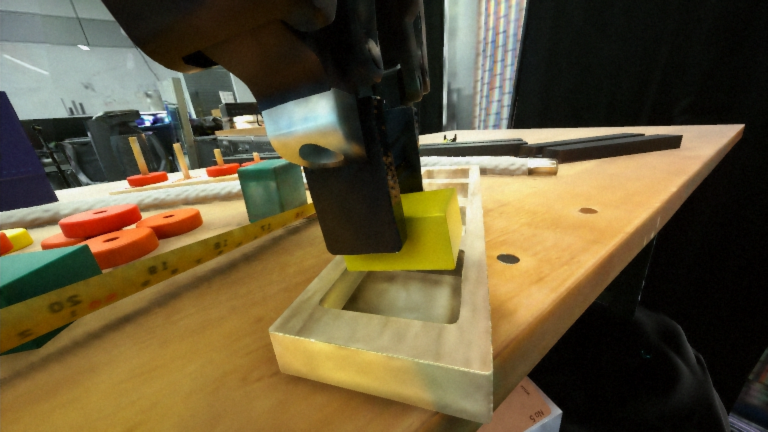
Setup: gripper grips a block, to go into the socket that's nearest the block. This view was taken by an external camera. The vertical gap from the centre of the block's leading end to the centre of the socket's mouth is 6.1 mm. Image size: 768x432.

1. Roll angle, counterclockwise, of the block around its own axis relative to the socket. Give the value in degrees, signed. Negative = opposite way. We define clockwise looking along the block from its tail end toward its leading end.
-1
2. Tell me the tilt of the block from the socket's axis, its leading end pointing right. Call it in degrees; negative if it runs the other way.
7
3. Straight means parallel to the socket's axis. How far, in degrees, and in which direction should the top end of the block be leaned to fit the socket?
7° to the right
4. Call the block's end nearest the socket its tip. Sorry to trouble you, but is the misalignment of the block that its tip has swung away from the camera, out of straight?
No
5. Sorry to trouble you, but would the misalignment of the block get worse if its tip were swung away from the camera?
No
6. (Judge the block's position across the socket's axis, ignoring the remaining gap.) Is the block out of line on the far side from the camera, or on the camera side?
On the far side from the camera, 4.7 mm.
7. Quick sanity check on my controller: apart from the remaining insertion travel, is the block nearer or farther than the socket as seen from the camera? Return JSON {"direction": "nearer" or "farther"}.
{"direction": "farther"}
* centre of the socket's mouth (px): [399, 274]
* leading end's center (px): [409, 249]
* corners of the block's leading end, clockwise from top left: [378, 236], [463, 230], [455, 270], [347, 272]
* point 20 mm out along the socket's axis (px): [395, 215]
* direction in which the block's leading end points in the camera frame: [0.20, 0.94, 0.27]
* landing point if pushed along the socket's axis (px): [410, 266]
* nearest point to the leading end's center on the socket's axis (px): [398, 257]
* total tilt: 8°
